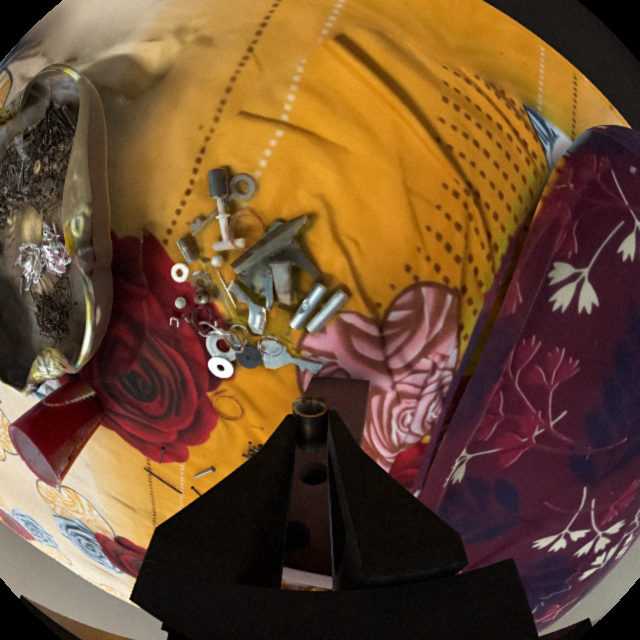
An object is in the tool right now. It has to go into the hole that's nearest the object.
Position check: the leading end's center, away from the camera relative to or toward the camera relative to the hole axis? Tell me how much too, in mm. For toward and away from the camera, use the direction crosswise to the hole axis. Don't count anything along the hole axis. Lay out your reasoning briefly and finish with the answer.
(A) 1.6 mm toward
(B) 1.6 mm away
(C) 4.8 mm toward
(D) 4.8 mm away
Leading end at (311, 440), hole at (313, 472)
Gap along the axis ≈ 29.0 mm
Pushed straight in, it lands at (314, 480)
Its miss has a component of 7.1 px toward the camera
Scale that way ≈ 1.47 px/mm
Offset = 7.1 / 1.47 = 4.8 mm
=> C

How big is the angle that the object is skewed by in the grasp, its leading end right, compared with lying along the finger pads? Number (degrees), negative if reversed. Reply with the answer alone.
2

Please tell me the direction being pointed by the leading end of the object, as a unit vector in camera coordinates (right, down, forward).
[0.00, 0.93, 0.37]

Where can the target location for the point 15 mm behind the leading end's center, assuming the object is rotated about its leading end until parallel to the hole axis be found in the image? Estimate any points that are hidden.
(310, 414)
